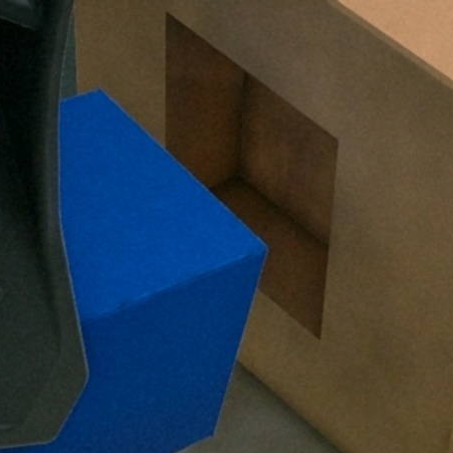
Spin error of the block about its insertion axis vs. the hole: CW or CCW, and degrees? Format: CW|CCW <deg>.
CW 6.1

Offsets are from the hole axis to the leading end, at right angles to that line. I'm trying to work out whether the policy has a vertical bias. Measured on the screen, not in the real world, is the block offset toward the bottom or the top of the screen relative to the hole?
Bottom

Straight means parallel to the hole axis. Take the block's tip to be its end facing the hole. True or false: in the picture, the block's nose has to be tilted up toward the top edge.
True

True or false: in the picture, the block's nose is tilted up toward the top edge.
False

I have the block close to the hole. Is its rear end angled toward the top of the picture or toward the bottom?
Top

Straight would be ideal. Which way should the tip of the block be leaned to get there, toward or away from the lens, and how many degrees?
Toward the lens, 6.4°

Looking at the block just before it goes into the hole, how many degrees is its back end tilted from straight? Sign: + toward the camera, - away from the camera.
+6.4°
